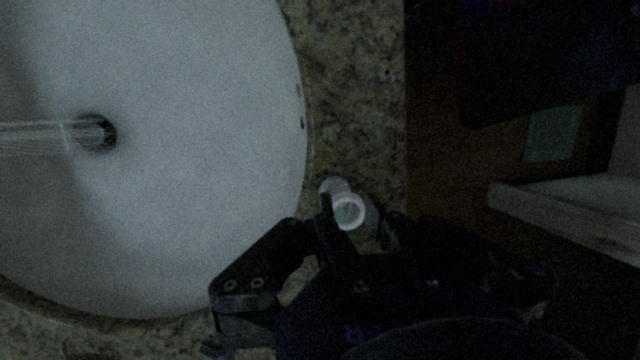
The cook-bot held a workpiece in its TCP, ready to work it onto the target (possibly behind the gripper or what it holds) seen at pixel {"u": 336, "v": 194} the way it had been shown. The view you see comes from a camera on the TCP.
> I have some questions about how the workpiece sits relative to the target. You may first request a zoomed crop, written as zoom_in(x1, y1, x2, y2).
zoom_in(290, 170, 390, 270)
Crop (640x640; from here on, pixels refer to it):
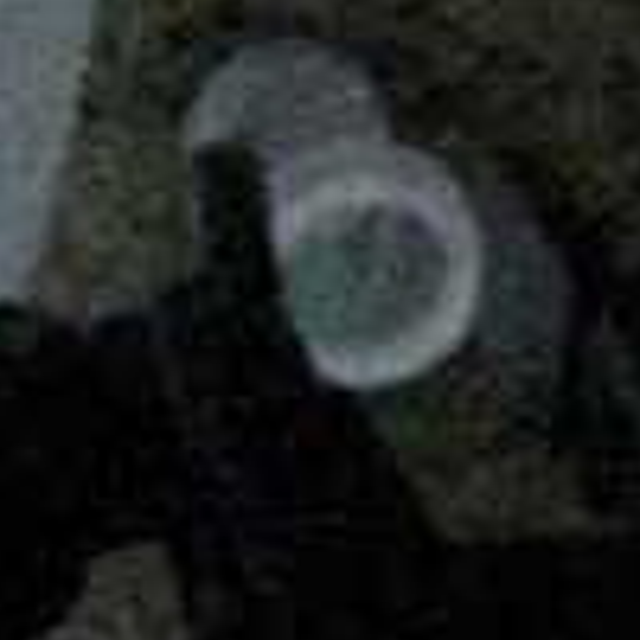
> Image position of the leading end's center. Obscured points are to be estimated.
[353, 251]
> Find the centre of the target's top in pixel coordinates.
[295, 156]
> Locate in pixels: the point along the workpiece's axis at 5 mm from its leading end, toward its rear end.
[360, 269]
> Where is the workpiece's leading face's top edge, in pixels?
[359, 137]
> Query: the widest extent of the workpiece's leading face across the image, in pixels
247
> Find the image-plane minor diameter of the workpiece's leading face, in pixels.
216
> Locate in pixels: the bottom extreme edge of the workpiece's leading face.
[347, 357]
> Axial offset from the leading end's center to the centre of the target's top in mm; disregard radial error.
Can't tell exactly at this size: roughly 19 to 40 mm. A closer look would help.
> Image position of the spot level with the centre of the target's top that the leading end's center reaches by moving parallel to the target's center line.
[311, 187]
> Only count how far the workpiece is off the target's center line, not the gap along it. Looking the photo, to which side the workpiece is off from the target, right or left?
Right
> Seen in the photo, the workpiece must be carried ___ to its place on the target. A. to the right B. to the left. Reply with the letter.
B
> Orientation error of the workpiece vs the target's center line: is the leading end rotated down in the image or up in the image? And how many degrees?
6° up
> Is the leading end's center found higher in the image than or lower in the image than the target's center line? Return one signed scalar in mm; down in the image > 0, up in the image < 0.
5
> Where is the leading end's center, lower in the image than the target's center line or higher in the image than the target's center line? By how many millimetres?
5 mm lower
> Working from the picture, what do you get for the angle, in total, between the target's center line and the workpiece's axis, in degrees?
7
